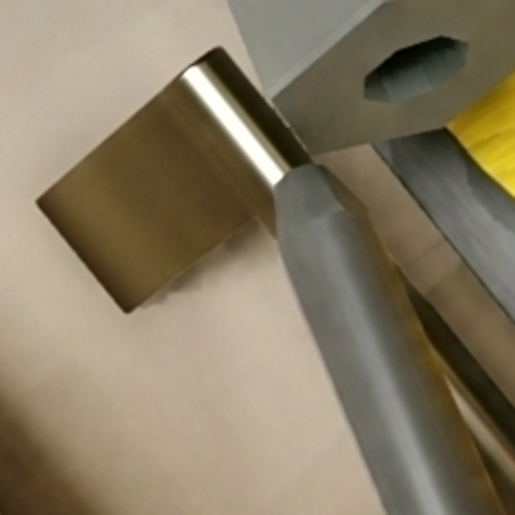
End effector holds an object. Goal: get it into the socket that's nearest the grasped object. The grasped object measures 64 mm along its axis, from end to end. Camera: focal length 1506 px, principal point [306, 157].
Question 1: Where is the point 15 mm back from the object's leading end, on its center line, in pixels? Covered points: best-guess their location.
[378, 362]

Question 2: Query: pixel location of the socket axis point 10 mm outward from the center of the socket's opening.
[472, 192]

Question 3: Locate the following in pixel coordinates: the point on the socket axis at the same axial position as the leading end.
[426, 94]

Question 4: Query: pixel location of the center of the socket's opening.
[416, 71]

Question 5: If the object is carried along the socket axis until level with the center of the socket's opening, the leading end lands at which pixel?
[289, 153]

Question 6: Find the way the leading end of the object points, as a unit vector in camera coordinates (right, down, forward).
[-0.36, -0.84, 0.41]

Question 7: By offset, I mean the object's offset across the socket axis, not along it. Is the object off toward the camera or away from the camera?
away from the camera

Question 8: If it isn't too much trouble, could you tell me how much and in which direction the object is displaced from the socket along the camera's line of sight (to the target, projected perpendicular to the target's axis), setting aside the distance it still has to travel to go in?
4.2 mm away from the camera

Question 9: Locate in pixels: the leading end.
[298, 176]

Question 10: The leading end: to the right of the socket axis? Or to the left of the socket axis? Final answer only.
left

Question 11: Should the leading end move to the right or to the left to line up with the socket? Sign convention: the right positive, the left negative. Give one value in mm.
10.6
